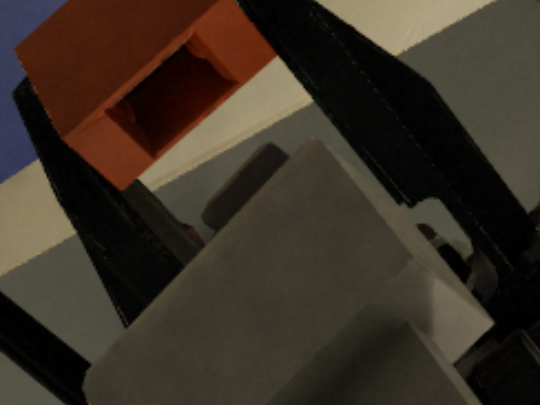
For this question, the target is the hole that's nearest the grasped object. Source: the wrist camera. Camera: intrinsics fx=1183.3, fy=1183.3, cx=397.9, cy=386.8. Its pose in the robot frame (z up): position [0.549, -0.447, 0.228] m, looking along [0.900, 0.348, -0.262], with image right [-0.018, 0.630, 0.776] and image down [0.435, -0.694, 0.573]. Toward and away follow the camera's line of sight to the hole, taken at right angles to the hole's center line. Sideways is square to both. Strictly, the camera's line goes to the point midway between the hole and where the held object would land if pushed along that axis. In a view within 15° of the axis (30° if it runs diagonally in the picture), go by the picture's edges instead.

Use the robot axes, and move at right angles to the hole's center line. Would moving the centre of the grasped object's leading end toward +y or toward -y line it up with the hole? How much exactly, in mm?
-y, 2 mm
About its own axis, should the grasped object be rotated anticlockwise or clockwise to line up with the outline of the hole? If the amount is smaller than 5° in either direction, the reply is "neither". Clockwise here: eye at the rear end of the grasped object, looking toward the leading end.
Clockwise
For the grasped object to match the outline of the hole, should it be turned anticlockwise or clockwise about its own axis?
Clockwise
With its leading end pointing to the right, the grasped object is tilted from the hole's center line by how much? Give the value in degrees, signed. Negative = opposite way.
0
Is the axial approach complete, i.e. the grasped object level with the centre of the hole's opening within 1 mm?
No
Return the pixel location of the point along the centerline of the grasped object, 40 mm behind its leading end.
(372, 365)
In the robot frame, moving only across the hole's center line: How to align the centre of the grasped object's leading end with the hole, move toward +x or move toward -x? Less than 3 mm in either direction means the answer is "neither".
neither
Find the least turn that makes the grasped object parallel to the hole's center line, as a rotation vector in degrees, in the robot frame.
[0, 0, 0]
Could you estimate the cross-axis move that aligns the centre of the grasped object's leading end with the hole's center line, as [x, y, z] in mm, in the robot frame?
[-1.0, -2.0, -1.2]
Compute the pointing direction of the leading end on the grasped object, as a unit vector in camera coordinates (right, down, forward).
[-0.44, -0.64, 0.63]
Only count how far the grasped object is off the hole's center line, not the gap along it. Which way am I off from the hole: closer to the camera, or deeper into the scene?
Deeper into the scene.
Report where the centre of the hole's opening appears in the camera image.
(172, 95)
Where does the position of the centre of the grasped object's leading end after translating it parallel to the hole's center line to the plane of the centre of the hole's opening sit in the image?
(188, 96)
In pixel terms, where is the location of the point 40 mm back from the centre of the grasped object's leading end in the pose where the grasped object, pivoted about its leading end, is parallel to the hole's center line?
(369, 366)
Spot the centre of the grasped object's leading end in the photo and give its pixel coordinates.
(246, 181)
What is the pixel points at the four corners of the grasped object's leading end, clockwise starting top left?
(262, 136), (292, 160), (230, 225), (199, 203)
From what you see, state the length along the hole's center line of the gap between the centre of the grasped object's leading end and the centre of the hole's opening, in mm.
24 mm
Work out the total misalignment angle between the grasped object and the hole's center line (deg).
1°
